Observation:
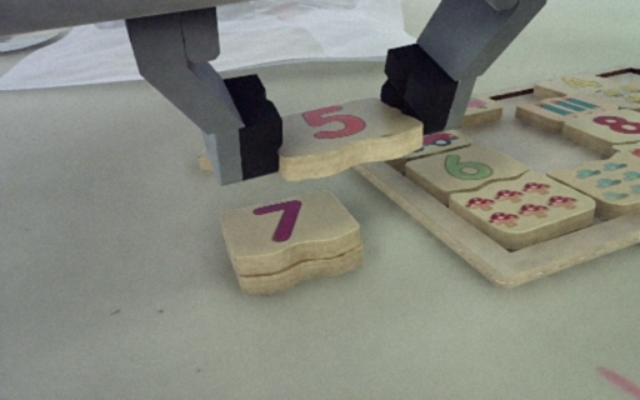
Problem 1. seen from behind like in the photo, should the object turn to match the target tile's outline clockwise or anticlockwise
clockwise

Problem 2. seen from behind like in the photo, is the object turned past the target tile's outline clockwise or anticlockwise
anticlockwise

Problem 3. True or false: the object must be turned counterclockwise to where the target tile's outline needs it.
False

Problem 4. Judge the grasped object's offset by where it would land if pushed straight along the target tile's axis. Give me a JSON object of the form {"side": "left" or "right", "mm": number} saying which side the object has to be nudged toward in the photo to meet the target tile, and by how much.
{"side": "left", "mm": 15}

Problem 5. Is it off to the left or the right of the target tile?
right

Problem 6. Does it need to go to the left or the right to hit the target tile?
left

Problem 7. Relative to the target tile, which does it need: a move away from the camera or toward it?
away

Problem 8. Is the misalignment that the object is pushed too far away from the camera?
No
